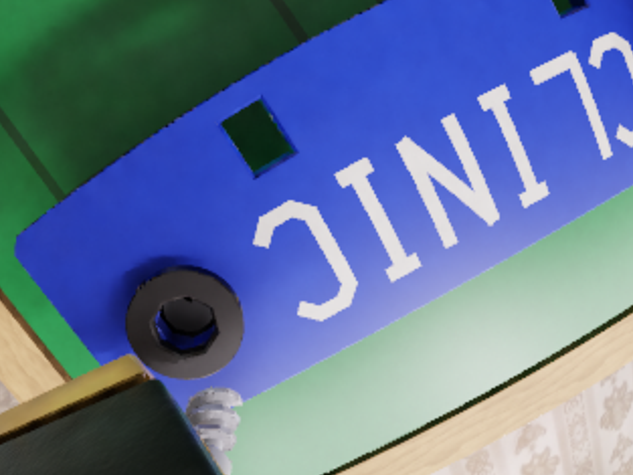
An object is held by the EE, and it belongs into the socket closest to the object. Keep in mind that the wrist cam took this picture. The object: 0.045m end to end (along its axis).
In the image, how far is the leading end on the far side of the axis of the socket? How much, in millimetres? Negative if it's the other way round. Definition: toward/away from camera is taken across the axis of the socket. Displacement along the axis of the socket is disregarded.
9.8
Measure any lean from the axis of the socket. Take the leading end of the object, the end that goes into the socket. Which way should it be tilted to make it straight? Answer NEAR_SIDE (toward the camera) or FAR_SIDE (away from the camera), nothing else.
FAR_SIDE
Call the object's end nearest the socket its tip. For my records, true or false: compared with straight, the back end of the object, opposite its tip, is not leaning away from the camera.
False
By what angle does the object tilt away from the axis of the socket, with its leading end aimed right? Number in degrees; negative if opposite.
6
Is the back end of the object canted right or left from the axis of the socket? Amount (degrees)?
6 degrees left
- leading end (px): [216, 398]
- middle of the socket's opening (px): [184, 327]
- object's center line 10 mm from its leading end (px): [207, 433]
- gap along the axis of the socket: 9.7 mm
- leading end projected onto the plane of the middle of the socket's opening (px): [217, 374]
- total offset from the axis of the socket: 12.4 mm
